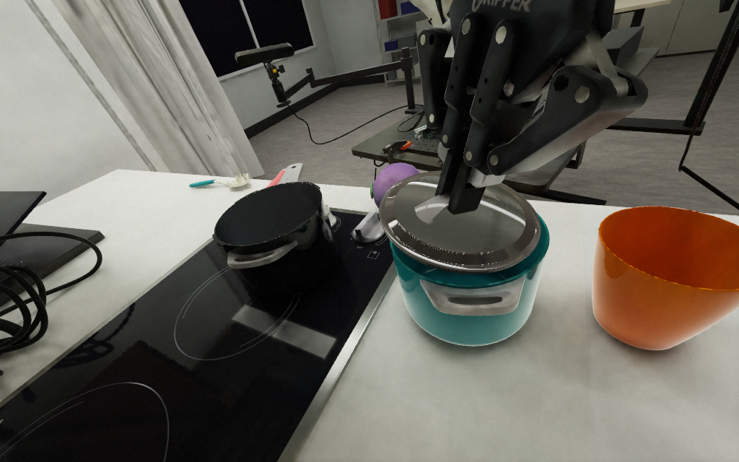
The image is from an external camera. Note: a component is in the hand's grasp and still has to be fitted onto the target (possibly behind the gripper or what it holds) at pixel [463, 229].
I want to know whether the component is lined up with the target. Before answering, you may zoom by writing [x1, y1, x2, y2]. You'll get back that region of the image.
[320, 60, 640, 380]
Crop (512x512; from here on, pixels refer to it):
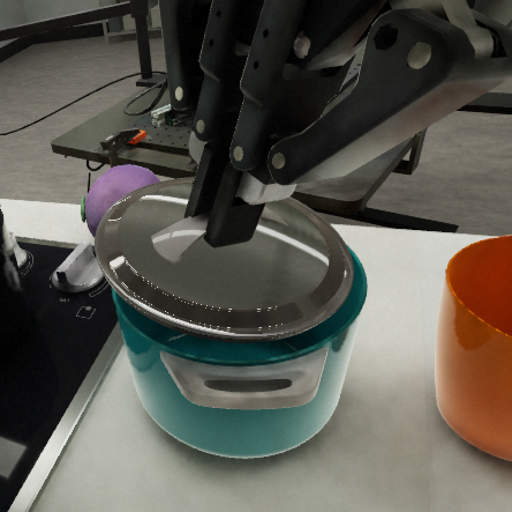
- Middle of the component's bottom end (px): (216, 249)
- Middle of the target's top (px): (229, 271)
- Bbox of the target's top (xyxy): [111, 208, 368, 363]
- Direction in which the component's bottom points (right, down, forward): [0.03, 0.74, 0.67]
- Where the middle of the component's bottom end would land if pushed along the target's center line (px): (217, 271)
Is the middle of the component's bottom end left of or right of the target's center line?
Left
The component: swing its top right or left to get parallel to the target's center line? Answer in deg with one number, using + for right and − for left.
-11
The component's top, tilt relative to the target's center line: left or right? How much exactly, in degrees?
Right, 11 deg
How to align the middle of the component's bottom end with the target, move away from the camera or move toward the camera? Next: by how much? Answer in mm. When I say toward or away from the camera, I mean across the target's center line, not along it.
Toward, 0.3 mm
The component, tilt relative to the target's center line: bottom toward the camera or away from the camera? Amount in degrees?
Away, 3 deg
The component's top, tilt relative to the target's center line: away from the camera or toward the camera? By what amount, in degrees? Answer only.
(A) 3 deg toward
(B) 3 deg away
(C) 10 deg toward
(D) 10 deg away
A
